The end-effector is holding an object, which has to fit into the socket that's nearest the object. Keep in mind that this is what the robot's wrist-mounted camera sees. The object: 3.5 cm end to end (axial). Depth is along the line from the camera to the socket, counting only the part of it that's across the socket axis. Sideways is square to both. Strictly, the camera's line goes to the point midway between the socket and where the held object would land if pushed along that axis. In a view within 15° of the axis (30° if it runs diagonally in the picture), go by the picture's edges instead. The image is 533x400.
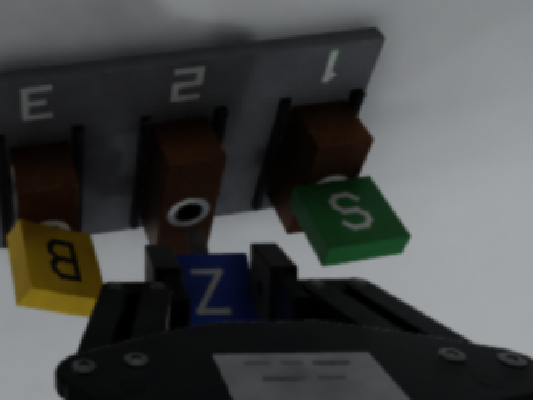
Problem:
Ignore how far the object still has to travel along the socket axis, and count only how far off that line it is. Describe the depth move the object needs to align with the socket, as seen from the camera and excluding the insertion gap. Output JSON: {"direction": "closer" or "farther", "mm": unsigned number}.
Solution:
{"direction": "closer", "mm": 2.1}

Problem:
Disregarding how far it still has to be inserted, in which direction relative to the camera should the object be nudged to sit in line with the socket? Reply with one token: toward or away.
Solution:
toward

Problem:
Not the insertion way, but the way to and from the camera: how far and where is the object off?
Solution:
2.1 mm too far from the camera

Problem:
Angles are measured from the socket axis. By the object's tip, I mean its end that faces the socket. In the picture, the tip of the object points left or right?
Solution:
right

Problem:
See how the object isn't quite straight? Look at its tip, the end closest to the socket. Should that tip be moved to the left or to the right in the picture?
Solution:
Left

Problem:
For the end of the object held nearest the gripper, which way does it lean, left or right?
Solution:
left
